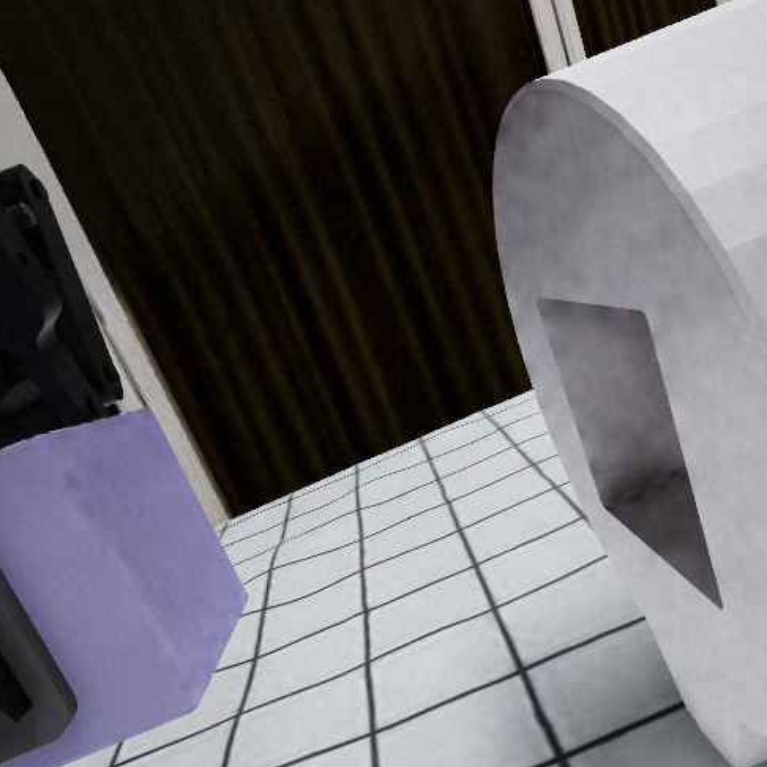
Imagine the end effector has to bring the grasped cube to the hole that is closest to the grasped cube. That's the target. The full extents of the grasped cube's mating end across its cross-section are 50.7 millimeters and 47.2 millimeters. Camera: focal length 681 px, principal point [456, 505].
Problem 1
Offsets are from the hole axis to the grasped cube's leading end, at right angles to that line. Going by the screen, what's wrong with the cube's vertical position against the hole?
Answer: It's high
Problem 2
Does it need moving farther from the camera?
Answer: No.
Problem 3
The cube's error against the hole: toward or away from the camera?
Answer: Away
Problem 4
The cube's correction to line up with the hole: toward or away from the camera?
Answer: Toward
